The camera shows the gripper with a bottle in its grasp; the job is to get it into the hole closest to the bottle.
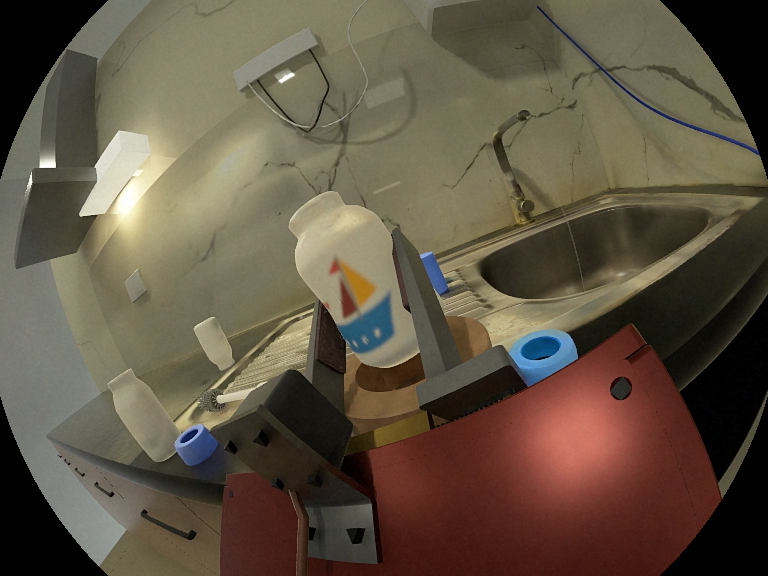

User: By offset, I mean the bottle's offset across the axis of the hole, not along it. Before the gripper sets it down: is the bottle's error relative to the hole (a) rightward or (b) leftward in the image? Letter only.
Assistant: a
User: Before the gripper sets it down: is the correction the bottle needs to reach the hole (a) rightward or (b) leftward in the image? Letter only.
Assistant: b
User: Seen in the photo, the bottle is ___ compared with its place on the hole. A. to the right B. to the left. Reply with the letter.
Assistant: A
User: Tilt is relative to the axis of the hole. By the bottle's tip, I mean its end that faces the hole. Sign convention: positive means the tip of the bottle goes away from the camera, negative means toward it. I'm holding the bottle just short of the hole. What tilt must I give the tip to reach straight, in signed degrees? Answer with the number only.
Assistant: 5
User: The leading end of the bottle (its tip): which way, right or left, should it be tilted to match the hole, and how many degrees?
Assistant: Left, 13°
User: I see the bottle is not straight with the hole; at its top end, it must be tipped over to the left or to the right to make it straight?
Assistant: It must be tipped to the right.
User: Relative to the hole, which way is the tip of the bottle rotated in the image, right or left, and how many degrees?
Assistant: Right, 13 degrees
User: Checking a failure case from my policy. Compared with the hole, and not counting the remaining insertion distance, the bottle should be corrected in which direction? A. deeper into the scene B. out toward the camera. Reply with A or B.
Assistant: B
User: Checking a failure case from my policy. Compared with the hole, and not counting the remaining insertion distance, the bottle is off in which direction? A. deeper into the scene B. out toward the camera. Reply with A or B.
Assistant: A
